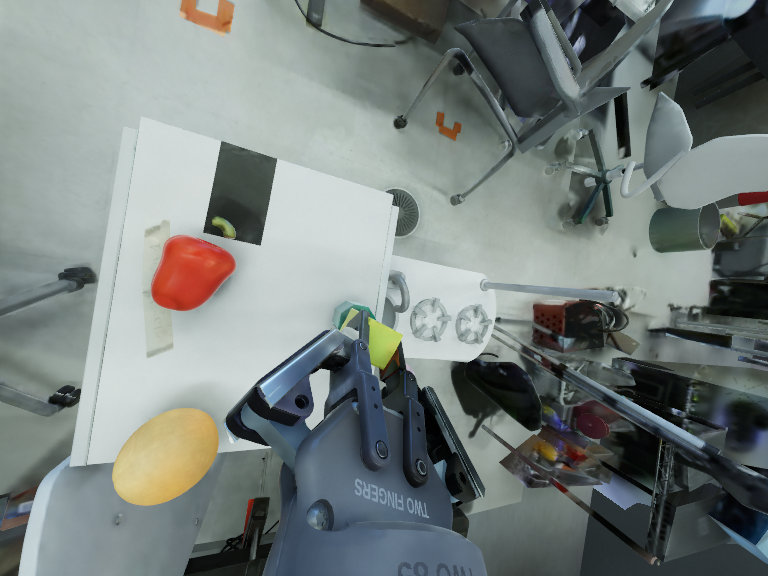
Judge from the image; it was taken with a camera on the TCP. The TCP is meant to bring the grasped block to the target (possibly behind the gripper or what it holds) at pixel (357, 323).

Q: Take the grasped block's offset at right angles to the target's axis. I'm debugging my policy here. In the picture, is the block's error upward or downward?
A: Downward
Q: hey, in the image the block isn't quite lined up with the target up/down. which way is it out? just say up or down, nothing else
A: down
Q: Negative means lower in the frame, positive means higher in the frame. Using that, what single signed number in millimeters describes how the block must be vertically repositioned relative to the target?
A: +3 mm
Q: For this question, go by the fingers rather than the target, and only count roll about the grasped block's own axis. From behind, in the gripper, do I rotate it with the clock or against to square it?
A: with
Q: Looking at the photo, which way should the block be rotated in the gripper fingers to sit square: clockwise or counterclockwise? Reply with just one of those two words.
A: clockwise
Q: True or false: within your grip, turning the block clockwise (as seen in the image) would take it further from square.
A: False
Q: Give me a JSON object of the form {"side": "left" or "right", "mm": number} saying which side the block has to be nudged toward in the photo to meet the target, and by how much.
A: {"side": "right", "mm": 3}
